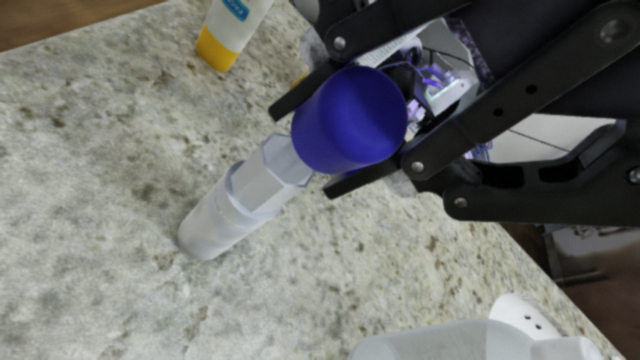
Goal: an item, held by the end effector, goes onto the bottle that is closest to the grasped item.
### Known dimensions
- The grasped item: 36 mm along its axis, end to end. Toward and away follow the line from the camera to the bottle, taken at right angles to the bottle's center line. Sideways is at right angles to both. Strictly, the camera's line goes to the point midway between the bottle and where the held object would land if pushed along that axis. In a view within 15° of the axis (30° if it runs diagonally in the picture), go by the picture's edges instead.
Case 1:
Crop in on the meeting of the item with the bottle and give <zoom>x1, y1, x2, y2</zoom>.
<zoom>200, 0, 430, 230</zoom>
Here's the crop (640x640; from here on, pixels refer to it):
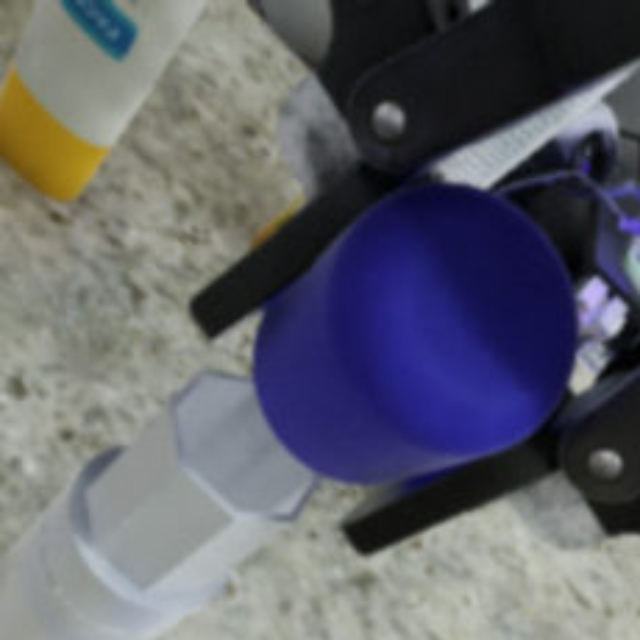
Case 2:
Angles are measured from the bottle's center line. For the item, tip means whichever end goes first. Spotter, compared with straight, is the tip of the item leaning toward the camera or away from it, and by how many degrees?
Away from the camera, 27°
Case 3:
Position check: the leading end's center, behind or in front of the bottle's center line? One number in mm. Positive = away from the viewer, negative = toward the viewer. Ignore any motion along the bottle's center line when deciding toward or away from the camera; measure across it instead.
8.1
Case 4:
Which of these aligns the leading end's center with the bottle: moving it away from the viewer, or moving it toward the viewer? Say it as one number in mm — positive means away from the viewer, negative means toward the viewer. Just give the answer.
-8.1
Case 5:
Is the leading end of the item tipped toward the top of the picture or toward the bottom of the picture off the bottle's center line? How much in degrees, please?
Up, 5°
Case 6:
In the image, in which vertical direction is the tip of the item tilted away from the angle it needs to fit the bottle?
Up
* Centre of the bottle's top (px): (248, 443)
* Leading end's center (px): (361, 373)
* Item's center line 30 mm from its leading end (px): (457, 319)
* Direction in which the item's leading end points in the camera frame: [-0.38, 0.09, 0.92]
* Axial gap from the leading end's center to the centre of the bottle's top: 21.3 mm
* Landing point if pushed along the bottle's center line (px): (284, 437)
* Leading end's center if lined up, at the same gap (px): (324, 377)
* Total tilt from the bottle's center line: 27°
